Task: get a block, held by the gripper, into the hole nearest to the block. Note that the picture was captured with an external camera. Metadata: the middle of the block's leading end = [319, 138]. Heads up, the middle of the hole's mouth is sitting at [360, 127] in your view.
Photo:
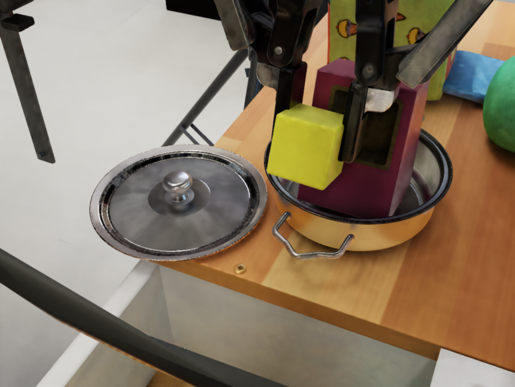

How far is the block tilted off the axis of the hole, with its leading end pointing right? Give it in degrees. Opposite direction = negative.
-1
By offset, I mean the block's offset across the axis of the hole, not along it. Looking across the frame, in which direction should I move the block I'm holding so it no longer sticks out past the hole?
To the right.
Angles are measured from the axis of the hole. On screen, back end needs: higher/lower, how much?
Lower, 3°
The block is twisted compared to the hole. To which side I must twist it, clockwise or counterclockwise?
Counterclockwise
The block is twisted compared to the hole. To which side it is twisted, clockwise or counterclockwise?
Clockwise
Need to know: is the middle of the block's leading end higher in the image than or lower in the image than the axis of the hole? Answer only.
Lower
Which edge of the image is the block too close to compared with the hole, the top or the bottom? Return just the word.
bottom
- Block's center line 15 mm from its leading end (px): [309, 145]
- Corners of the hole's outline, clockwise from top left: [335, 89], [399, 103], [385, 166], [324, 150]
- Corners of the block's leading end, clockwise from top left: [297, 101], [354, 116], [341, 173], [287, 157]
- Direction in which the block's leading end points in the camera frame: [0.40, -0.31, 0.86]
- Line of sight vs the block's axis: 22°
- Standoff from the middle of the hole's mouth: 9.1 mm
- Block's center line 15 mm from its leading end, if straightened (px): [309, 146]
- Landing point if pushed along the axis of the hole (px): [325, 133]
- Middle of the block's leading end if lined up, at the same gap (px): [355, 132]
